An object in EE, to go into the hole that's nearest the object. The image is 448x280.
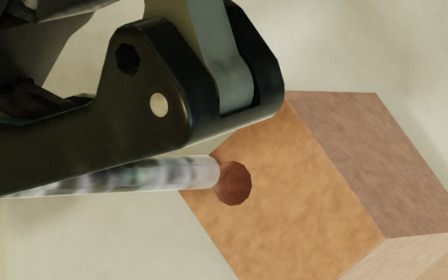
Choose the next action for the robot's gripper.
Swing the object's back end 7 degrees closer to the camera, pivoting on its leading end. Shift the object 3.1 mm down in the image and 4.4 mm closer to the camera. Then push it straight in.
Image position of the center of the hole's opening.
(232,183)
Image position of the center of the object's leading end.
(208,171)
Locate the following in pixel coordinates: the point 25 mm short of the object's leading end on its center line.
(148,174)
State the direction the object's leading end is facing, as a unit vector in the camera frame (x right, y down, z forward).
[0.54, -0.01, 0.84]
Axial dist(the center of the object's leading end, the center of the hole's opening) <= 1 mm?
No
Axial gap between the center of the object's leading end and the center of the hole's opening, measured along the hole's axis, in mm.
3.7 mm
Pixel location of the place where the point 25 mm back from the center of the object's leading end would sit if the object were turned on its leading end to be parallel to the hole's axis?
(158,173)
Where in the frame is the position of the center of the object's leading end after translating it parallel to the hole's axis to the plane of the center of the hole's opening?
(215,171)
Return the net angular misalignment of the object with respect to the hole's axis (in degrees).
7
